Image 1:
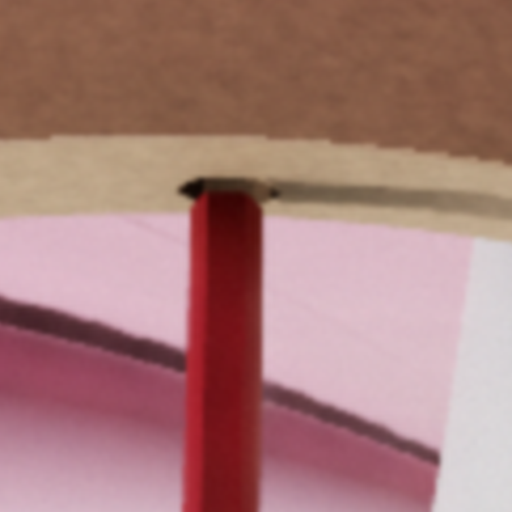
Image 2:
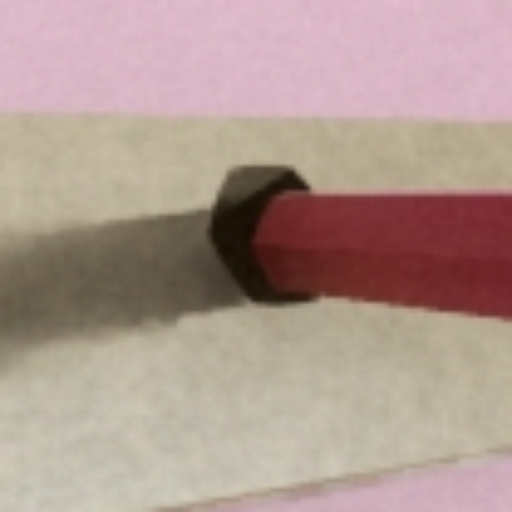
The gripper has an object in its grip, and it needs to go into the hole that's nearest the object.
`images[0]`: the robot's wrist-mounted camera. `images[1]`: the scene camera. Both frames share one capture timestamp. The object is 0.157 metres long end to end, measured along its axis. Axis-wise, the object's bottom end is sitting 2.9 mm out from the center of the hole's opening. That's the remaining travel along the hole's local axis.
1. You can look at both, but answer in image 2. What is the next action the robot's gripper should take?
Swing the object's tail end 16° toward the top of the picture and 7° to the far side, pivoting on its leading end. Shift the object 1.5 mm toward the top of the picture. Then push it straight in.
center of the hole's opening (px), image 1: (228, 191)
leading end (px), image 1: (226, 208)
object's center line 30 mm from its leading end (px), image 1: (223, 403)
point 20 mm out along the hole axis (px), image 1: (224, 331)
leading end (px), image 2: (297, 241)
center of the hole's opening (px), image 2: (274, 232)
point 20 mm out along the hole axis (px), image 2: (417, 150)
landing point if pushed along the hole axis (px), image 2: (279, 251)
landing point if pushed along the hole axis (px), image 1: (227, 188)
